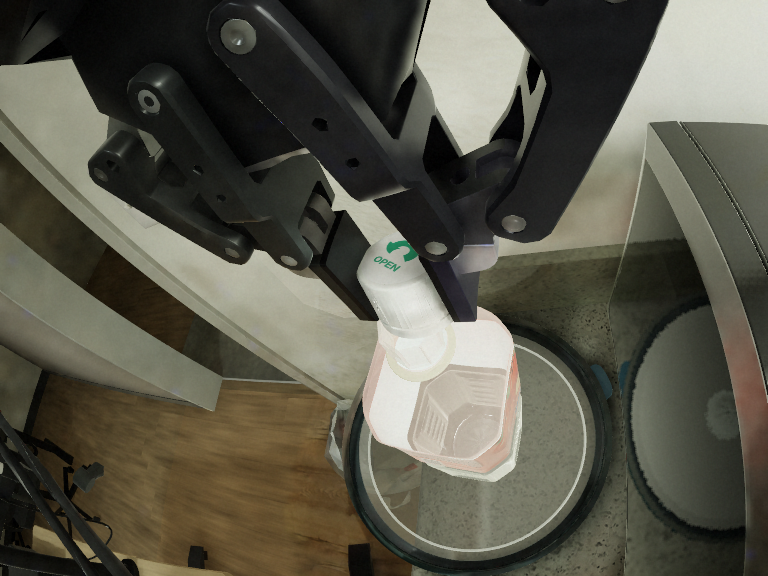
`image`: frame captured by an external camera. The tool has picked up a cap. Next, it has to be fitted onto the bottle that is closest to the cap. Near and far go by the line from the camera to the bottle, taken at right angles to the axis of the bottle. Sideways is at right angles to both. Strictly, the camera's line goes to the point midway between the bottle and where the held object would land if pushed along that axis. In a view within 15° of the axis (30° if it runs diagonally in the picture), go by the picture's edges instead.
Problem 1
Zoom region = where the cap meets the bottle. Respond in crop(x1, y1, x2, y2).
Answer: crop(310, 180, 540, 410)
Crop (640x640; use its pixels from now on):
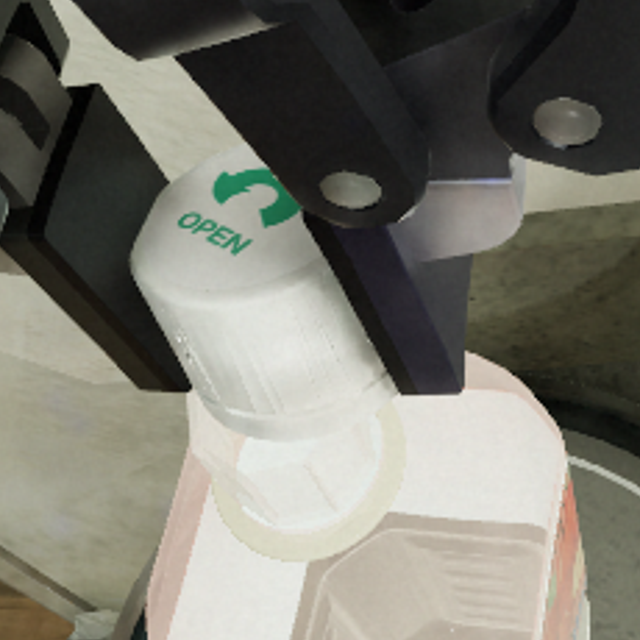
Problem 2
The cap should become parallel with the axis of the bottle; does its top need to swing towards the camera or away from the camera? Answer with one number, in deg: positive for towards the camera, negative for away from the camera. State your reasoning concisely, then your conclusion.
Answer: Lower end at [312, 345]
20 mm back along its center line: [265, 229]
If it were straight, that would be at [266, 257]
The difference has a component of 27.4 px away from the camera
At about 6.75 px/mm, that's 27.4 / 6.75 = 4.1 mm
Its top leans asin(4.1 / 20) = 12° that way, so its lower end points towards the camera
Answer: +12
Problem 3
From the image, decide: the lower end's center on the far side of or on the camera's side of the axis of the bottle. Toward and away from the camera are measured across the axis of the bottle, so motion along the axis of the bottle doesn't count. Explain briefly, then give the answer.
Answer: Lower end at [312, 345], bottle at [265, 402]
Gap along the axis ≈ 15.0 mm
Pushed straight on, it lands at [340, 399]
Its miss has a component of 35.0 px towards the camera
Scale that way ≈ 6.03 px/mm
Offset = 35.0 / 6.03 = 5.8 mm
Answer: Camera's side
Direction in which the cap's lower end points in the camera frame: [0.34, 0.70, 0.63]
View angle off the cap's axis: 46°
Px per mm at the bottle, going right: 7.0
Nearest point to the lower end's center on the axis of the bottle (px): [231, 350]
